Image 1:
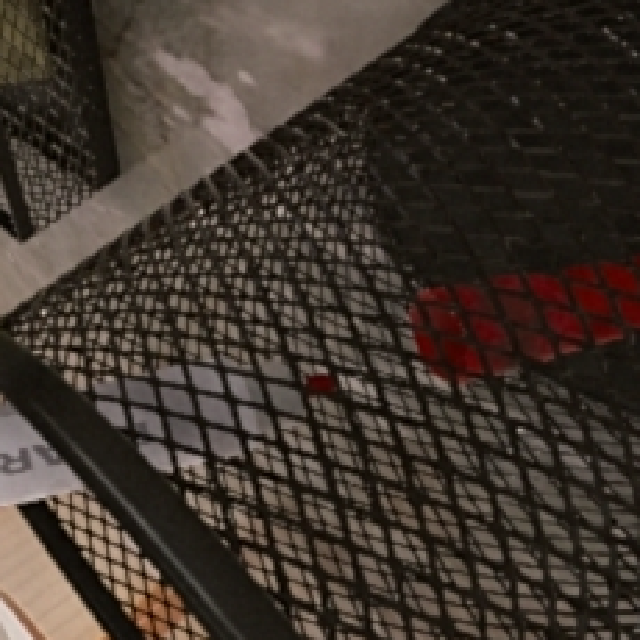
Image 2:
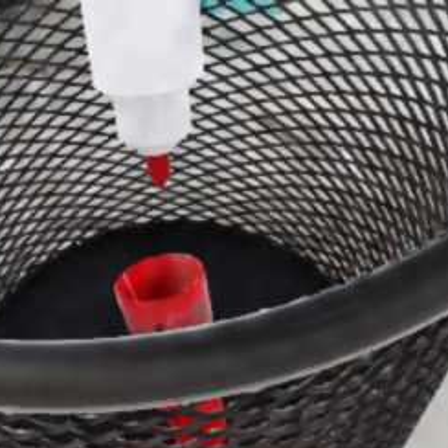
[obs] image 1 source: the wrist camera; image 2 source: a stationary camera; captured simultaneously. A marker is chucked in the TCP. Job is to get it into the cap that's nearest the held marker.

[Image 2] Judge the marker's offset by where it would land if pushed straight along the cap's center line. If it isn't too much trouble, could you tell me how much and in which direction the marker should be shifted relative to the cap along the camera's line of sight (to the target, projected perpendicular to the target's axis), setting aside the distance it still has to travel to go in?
3.8 mm away from the camera
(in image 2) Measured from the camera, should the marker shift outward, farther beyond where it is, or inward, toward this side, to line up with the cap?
Outward
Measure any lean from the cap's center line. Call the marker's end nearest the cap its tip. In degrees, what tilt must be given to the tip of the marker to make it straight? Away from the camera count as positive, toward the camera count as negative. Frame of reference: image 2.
-2°
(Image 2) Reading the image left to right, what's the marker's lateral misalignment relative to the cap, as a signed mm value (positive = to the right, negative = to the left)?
+3.6 mm
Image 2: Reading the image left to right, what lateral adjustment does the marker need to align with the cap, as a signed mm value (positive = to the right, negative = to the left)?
-3.6 mm
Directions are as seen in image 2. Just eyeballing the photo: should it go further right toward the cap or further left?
It should go further left.
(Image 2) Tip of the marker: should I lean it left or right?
Right.
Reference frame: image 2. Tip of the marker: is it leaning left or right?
Left.
